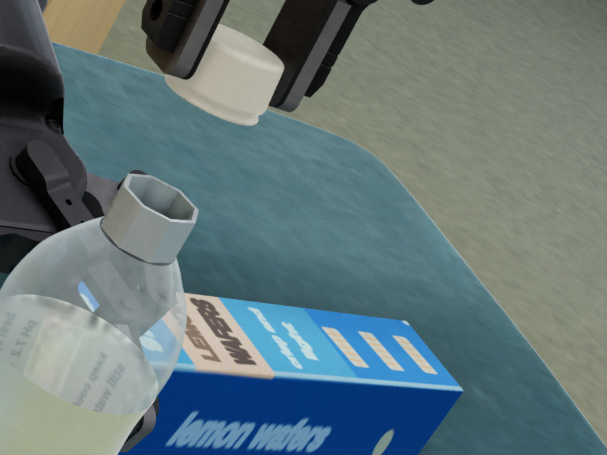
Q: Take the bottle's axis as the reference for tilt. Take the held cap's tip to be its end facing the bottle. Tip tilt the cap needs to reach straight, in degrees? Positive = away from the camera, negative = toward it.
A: +6°

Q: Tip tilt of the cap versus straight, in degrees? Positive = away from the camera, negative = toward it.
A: -6°

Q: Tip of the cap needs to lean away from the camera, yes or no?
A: Yes

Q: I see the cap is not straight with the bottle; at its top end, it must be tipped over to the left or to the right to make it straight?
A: It must be tipped to the right.

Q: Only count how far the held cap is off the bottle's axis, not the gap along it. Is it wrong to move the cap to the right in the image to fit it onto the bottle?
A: No

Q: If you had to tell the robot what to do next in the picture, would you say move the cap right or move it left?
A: I'd say move it right.

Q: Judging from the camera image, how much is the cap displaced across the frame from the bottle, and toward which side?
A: 1.6 mm toward the left

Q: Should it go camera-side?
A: Yes.

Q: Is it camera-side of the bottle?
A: No.

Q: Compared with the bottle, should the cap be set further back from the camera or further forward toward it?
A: Further forward
